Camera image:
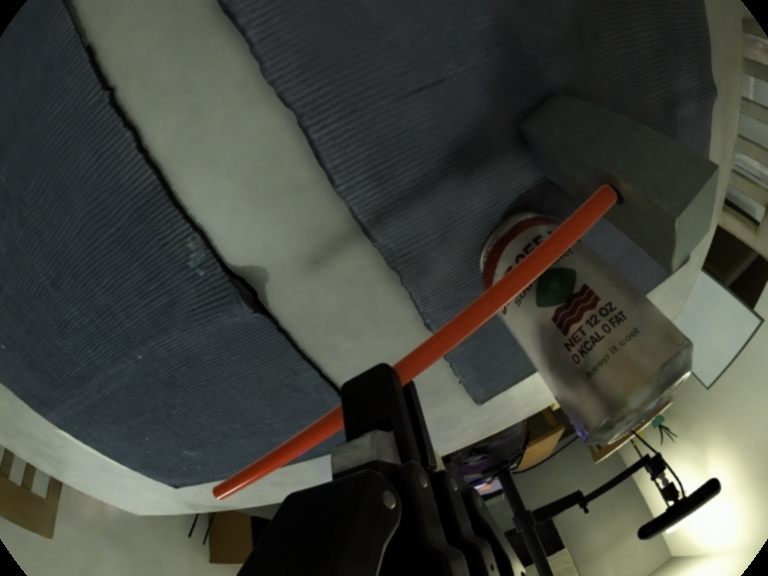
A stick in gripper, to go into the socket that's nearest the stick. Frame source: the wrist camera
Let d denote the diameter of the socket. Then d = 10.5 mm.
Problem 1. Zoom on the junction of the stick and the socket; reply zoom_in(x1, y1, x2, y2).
zoom_in(550, 140, 650, 240)
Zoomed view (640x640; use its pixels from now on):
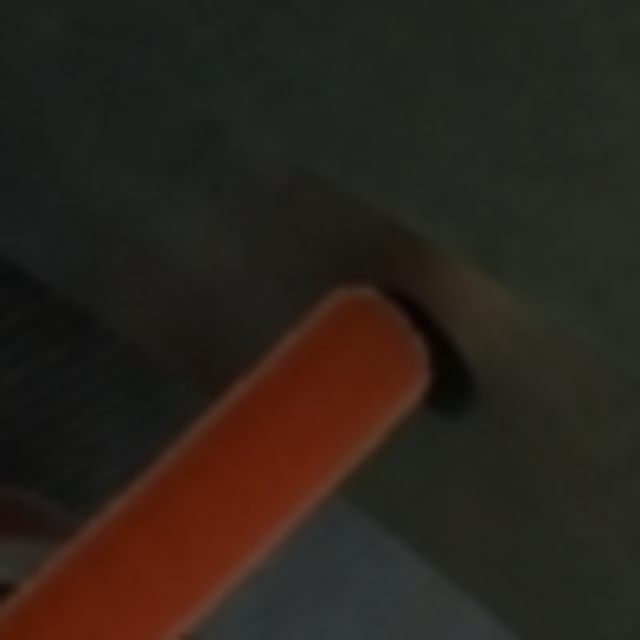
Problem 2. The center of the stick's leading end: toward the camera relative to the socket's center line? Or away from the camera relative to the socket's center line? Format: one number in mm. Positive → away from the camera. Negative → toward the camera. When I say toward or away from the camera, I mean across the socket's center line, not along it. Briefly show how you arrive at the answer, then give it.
Leading end at (379, 342), socket at (417, 352)
Gap along the axis ≈ 1.9 mm
Pushed straight in, it lands at (398, 324)
Its miss has a component of 4.1 px toward the camera
Scale that way ≈ 6.5 px/mm
Offset = 4.1 / 6.5 = 0.6 mm
Answer: -0.6
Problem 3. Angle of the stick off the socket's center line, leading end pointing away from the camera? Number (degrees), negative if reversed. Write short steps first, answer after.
If it were straight, the stick would be seen about 65° from end-on
It's seen about 55° from end-on
Its rear end leans 65 - 55 = 10° toward the camera, so its leading end points away from the camera
Answer: +10
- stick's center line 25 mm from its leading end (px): (130, 586)
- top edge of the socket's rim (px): (360, 287)
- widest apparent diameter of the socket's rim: 172 px
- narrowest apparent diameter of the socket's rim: 68 px
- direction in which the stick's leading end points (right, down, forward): [0.76, -0.63, -0.13]
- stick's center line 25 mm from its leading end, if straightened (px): (109, 598)
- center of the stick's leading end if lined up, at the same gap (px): (399, 370)
